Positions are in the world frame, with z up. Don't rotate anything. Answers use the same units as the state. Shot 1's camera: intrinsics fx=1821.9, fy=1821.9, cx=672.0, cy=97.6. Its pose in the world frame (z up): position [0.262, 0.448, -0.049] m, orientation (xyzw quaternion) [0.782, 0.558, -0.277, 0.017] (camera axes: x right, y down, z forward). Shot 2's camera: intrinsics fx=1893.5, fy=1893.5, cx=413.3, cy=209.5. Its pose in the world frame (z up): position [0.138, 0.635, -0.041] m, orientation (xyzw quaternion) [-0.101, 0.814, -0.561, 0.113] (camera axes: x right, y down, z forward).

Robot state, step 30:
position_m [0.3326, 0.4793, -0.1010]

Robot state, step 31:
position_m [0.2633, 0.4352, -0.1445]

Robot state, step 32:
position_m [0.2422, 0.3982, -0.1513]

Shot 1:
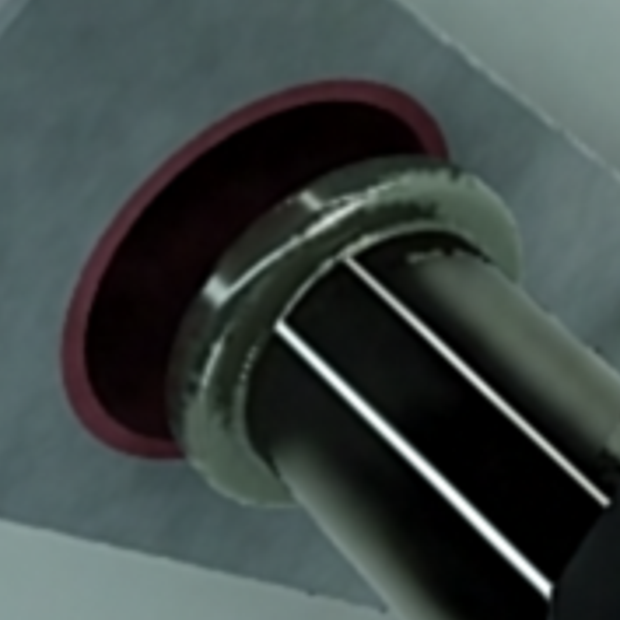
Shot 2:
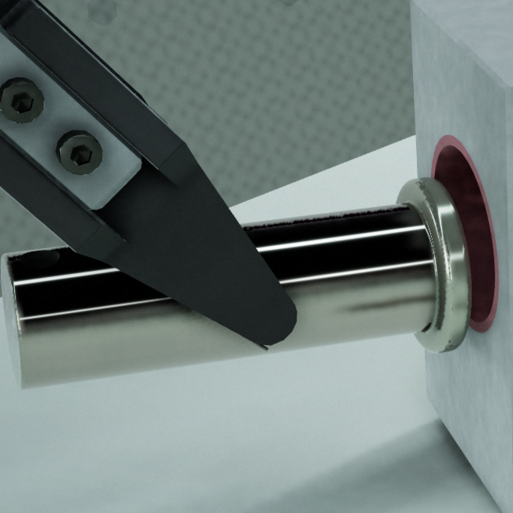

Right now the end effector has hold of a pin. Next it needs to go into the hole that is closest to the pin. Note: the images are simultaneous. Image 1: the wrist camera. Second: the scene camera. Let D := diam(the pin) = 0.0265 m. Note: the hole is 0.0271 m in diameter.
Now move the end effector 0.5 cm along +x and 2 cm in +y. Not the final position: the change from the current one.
[0.0050, 0.0200, 0.0000]
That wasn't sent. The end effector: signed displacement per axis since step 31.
[-0.0211, -0.0370, -0.0068]
